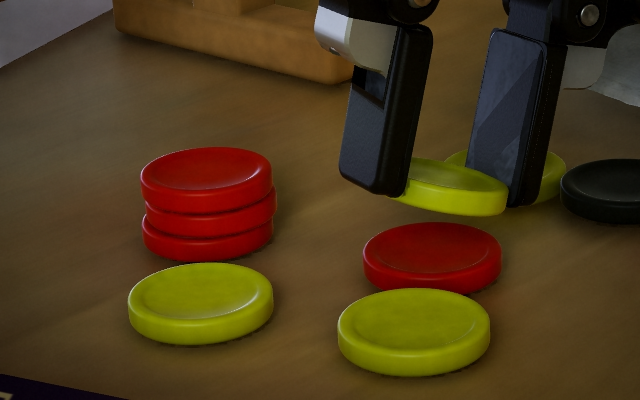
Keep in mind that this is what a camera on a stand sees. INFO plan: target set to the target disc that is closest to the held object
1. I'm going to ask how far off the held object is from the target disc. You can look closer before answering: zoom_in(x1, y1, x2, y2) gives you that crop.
zoom_in(280, 90, 550, 360)
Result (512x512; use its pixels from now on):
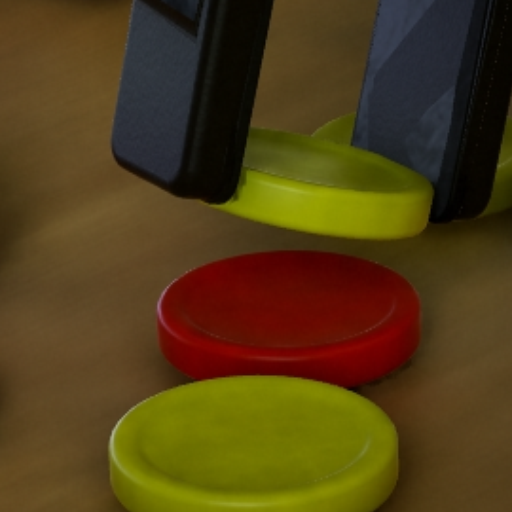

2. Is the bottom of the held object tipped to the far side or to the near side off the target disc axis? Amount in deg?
10° to the near side

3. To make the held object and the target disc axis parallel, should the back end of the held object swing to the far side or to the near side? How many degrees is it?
10° to the near side

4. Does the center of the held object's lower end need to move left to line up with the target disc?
yes

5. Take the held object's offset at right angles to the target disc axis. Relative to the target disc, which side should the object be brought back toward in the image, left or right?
Left
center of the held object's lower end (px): (294, 203)
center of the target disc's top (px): (288, 298)
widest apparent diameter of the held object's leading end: 268 px
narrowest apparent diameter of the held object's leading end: 54 px
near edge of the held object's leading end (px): (300, 233)
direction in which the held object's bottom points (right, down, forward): [-0.18, 0.96, 0.22]

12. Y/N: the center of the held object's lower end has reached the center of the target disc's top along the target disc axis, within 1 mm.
no
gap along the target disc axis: 12 mm
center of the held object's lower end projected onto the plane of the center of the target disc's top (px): (296, 297)
